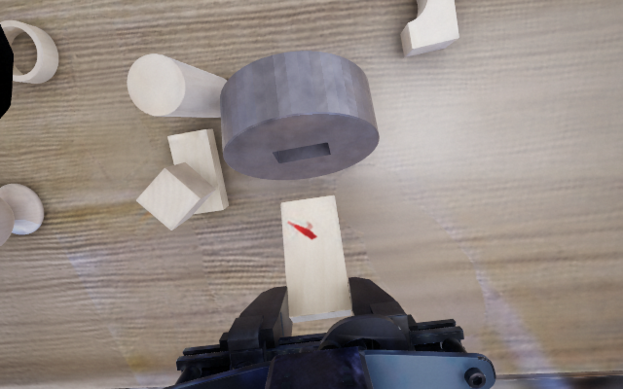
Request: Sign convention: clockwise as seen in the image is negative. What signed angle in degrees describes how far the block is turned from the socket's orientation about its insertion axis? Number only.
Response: -5.5
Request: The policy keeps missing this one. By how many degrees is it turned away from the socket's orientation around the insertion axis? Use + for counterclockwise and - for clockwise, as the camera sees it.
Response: -5.5°
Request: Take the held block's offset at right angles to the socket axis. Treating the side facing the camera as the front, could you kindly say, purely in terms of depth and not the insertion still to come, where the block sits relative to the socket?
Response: In front of it
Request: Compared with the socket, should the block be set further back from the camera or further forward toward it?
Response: Further back
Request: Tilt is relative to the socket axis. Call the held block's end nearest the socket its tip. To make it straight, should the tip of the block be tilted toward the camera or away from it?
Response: The tip should be tilted 12.1° toward the camera.
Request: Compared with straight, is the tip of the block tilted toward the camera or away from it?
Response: The tip is tilted 12.1° away from the camera.
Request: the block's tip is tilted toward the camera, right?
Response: no
